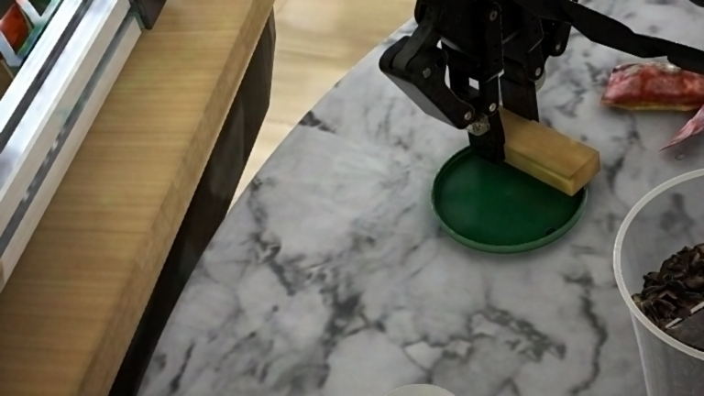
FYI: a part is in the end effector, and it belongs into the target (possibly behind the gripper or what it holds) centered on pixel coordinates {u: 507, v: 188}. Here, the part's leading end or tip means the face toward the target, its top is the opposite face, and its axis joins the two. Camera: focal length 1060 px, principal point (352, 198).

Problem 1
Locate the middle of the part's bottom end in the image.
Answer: (533, 156)

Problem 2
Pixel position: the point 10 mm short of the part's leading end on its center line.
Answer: (531, 144)

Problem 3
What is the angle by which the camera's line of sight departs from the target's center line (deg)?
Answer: 44°

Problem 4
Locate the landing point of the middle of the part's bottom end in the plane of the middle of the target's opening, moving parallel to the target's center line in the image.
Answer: (534, 160)

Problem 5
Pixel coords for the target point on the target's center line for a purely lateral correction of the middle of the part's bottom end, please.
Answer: (506, 185)

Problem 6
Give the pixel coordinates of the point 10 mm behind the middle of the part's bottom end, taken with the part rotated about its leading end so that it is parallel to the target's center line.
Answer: (532, 144)

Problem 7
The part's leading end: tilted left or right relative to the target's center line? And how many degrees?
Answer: right, 2°

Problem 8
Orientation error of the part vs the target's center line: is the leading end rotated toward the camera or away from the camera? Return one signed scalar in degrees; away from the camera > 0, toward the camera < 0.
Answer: -1

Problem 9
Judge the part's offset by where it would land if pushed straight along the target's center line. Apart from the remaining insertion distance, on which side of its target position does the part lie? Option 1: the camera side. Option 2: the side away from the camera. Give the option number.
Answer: 2

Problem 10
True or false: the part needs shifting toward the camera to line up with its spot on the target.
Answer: True
